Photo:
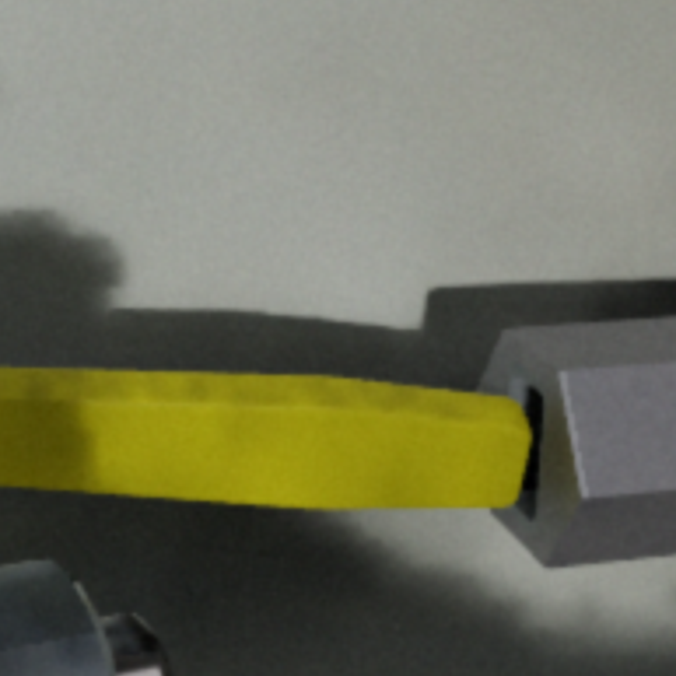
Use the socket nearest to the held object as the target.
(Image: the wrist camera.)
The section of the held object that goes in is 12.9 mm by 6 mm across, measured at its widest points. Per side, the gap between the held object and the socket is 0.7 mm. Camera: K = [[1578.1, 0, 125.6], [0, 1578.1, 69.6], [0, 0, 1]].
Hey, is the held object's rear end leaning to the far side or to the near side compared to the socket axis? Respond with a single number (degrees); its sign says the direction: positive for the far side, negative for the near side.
+8

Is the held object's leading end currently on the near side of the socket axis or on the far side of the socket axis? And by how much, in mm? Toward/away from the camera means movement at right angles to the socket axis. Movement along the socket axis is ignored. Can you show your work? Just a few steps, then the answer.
Leading end at (520, 453), socket at (522, 446)
Gap along the axis ≈ 2.1 mm
Pushed straight in, it lands at (538, 451)
Its miss has a component of 15.1 px to the near side
Scale that way ≈ 4.43 px/mm
Offset = 15.1 / 4.43 = 3.4 mm
Final answer: near side, 3.4 mm

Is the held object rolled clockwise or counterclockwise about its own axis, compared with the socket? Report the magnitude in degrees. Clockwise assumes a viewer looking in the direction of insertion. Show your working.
Across its leading end, its midline runs from (511, 493) to (530, 411)
Matched to the socket, that would run from (514, 499) to (526, 406)
So it's rolled about 13° clockwise
Final answer: clockwise, 13°

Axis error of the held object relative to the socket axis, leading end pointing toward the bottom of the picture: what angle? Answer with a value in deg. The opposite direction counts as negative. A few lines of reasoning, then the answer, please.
Leading end at (520, 453)
50 mm back along its center line: (31, 426)
If it were straight, that would be at (38, 496)
The difference has a component of 71.9 px toward the top of the picture
At about 10.56 px/mm, that's 71.9 / 10.56 = 6.8 mm
Its rear end leans asin(6.8 / 50) = 8° that way, so its leading end points toward the bottom of the picture
Final answer: +8
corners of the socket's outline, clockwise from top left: (510, 368), (544, 395), (535, 525), (502, 494)
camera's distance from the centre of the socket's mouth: 17.5 cm
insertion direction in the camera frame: [0.97, -0.03, 0.23]
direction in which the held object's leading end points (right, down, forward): [1.00, 0.07, 0.06]
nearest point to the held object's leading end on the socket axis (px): (504, 447)
